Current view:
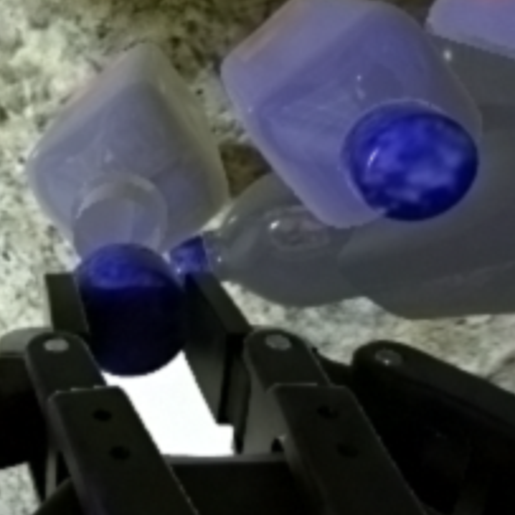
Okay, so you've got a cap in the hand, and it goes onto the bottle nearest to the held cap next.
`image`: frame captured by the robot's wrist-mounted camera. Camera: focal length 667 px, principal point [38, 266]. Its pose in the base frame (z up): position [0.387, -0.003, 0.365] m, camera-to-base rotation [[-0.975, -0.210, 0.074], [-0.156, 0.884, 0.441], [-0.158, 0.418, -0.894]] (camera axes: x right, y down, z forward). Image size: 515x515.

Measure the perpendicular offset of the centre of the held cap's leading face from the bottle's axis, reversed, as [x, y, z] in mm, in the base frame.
[4.1, -4.8, 0.0]

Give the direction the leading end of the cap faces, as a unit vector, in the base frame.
[0.18, 0.07, -0.98]

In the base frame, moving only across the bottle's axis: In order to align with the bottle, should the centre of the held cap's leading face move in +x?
yes

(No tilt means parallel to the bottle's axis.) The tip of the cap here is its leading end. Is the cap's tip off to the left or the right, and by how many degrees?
The left, 11°

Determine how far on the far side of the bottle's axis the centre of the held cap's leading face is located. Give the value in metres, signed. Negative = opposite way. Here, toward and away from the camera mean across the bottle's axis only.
+0.0052

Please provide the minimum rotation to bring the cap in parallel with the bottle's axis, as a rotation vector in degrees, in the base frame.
[-4, 10, 0]
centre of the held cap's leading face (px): [121, 295]
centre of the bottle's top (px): [115, 238]
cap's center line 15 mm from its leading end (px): [130, 322]
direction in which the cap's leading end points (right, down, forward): [-0.03, -0.39, 0.92]
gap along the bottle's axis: 0.0269 m
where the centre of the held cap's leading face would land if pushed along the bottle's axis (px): [125, 255]
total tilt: 11 degrees
